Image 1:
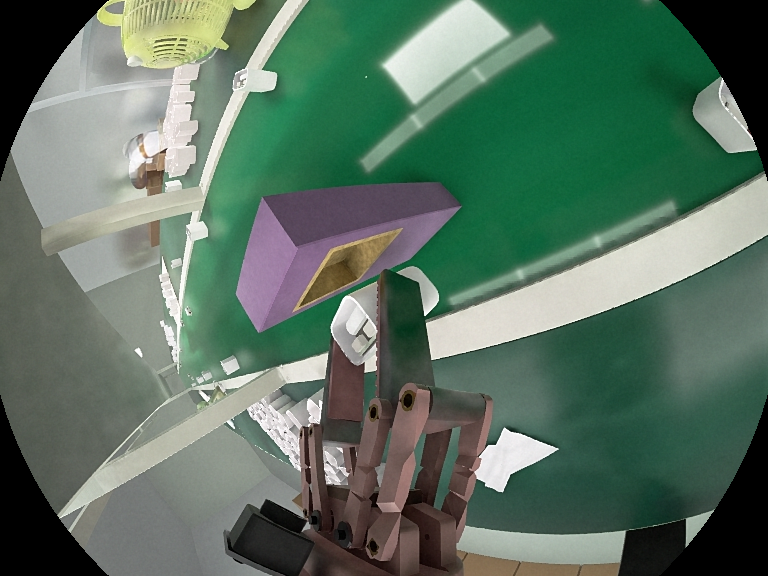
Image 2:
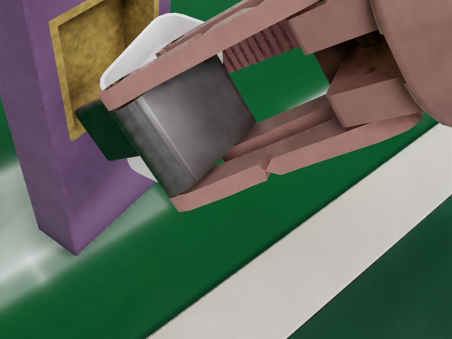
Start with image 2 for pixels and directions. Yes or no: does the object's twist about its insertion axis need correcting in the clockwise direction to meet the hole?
Yes
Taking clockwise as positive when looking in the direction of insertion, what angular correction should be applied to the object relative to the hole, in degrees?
9.9°
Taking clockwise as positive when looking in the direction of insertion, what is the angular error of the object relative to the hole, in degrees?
-9.9°
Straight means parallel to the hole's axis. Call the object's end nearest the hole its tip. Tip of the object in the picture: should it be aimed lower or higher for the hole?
higher
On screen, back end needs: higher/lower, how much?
Lower, 6.9°
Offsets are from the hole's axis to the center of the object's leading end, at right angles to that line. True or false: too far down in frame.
True
